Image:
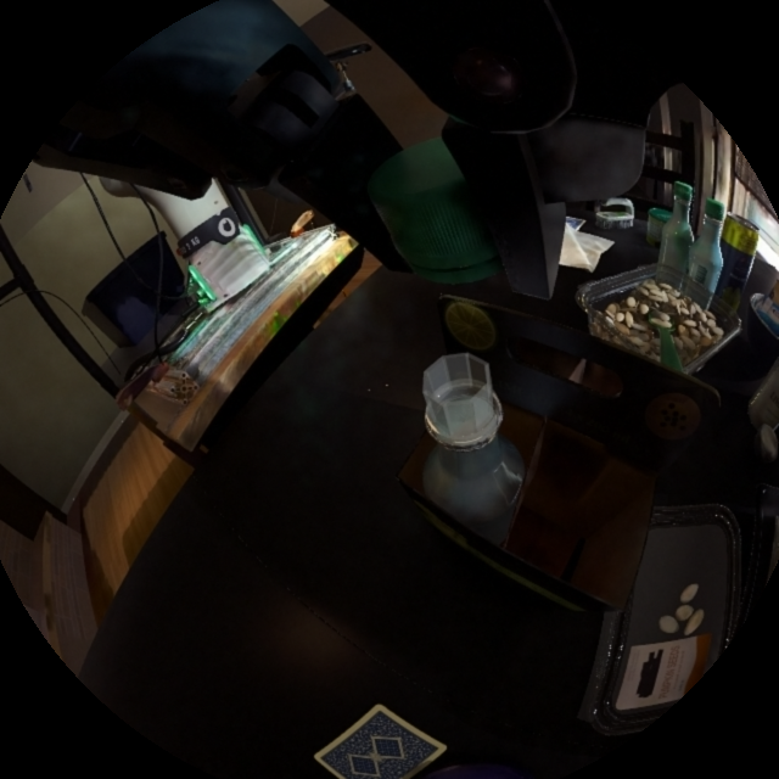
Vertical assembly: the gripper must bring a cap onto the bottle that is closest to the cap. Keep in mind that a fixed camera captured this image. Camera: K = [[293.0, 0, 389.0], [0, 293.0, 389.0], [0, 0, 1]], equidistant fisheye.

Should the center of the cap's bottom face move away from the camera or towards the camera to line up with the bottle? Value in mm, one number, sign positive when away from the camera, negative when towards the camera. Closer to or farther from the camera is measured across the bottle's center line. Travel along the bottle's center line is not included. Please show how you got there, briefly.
Lower end at (463, 240), bottle at (456, 377)
Gap along the axis ≈ 38.7 mm
Pushed straight on, it lands at (483, 370)
Its miss has a component of 3.0 px away from the camera
Scale that way ≈ 2.59 px/mm
Offset = 3.0 / 2.59 = 1.2 mm
Answer: -1.2

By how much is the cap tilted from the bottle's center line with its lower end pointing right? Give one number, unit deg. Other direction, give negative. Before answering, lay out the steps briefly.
Lower end at (463, 240)
10 mm back along its center line: (449, 200)
If it were straight, that would be at (453, 194)
The difference has a component of 6.0 px left
At about 5.36 px/mm, that's 6.0 / 5.36 = 1.1 mm
Its tail end leans asin(1.1 / 10) = 6° that way, so its lower end points right
Answer: 6

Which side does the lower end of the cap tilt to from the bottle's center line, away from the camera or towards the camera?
Away
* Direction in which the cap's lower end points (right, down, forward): [0.41, 0.38, 0.83]
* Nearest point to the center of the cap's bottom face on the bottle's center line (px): (426, 249)
